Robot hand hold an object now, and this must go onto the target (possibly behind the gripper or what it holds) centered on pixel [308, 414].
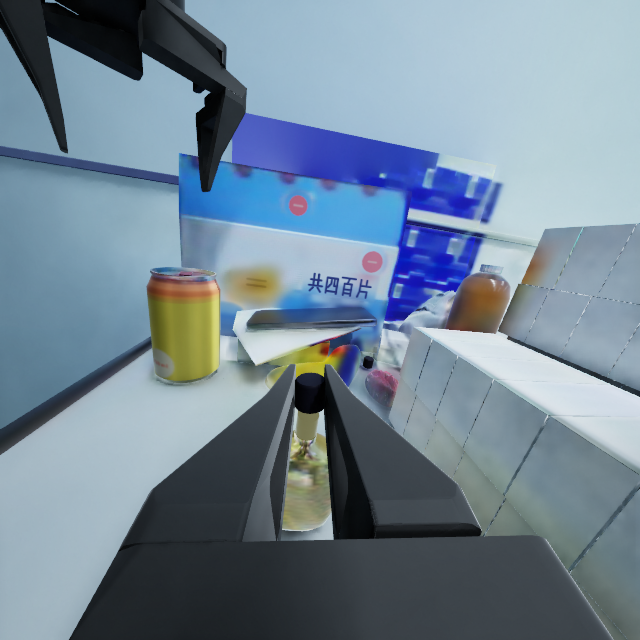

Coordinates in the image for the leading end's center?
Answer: (310, 404)
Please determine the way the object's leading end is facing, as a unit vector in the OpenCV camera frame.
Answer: [-0.03, 0.97, 0.23]
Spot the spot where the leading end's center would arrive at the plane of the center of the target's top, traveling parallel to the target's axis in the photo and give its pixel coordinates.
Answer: (307, 421)
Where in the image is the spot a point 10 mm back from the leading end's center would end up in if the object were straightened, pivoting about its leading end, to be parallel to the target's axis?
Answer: (312, 387)
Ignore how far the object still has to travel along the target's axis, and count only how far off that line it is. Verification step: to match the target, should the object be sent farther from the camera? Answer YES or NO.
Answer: YES
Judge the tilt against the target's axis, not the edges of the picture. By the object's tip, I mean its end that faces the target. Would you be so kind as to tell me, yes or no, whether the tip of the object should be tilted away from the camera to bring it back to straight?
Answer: Yes
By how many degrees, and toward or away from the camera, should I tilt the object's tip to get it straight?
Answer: 4 degrees, away from the camera.
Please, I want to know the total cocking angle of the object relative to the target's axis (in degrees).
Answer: 7°
